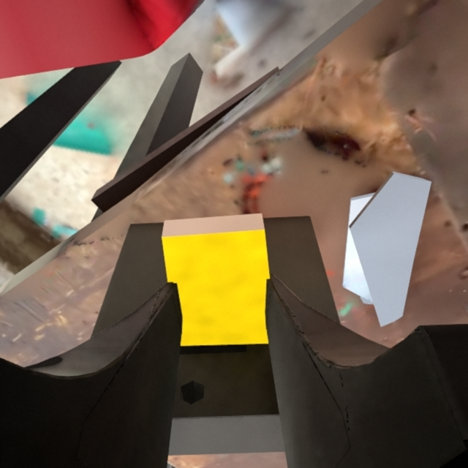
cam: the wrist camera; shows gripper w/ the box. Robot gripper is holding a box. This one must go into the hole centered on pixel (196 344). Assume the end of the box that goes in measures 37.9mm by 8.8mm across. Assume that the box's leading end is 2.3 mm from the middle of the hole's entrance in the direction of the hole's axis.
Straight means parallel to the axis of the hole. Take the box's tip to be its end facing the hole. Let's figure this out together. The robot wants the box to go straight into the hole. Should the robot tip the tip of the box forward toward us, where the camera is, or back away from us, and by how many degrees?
Forward toward us, 2 degrees.
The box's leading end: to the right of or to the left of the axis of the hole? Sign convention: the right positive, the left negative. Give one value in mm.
12
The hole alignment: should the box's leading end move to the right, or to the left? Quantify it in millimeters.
left, 12 mm
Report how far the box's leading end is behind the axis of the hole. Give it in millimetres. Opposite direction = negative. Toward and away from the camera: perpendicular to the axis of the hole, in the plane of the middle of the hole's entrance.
0
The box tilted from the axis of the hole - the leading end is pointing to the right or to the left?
left
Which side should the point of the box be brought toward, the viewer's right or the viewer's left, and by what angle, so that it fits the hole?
The viewer's right, 3°
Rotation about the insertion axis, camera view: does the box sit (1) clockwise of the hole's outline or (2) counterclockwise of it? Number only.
2
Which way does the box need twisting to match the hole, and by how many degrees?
Clockwise, 2°
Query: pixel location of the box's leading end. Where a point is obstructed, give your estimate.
[226, 335]
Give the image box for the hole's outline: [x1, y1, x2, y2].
[144, 332, 246, 355]
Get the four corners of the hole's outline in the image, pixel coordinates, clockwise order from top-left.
[148, 336], [246, 332], [246, 352], [144, 355]
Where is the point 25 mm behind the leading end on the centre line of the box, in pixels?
[226, 287]
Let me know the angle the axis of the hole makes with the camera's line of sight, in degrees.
41°
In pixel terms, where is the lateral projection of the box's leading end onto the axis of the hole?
[195, 339]
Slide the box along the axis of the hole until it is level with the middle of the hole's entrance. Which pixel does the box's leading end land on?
[226, 339]
